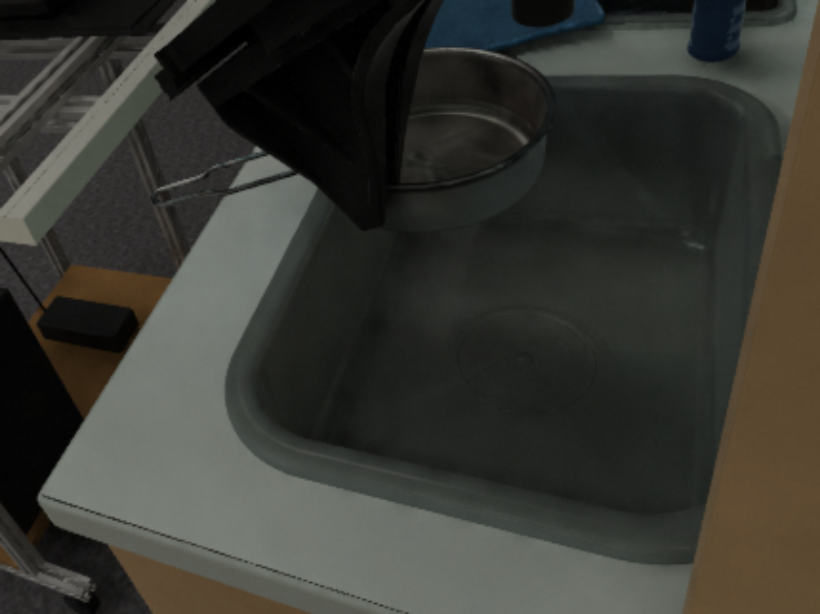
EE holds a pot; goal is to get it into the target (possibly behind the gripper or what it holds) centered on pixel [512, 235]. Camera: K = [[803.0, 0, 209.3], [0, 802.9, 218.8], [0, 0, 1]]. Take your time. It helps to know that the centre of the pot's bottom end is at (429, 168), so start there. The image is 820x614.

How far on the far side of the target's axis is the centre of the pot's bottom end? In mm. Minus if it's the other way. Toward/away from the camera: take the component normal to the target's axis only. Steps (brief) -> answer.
Bottom at (429, 168), target at (512, 235)
Gap along the axis ≈ 17.0 mm
Pushed straight in, it lands at (433, 199)
Its miss has a component of 42.1 px farther from the camera
Scale that way ≈ 1.56 px/mm
Offset = 42.1 / 1.56 = 27.0 mm
=> 27.0
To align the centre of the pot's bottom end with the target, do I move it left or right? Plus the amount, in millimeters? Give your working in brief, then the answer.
Bottom at (429, 168), target at (512, 235)
Gap along the axis ≈ 17.0 mm
Pushed straight in, it lands at (433, 199)
Its miss has a component of 76.3 px left
Scale that way ≈ 2.5 px/mm
Offset = 76.3 / 2.5 = 30.5 mm
=> right, 30.5 mm
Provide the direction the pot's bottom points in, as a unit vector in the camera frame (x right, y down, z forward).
[0.26, 0.76, 0.60]
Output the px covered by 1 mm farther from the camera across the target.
1.7
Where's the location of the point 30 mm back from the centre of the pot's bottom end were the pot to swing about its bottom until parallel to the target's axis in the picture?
(423, 109)
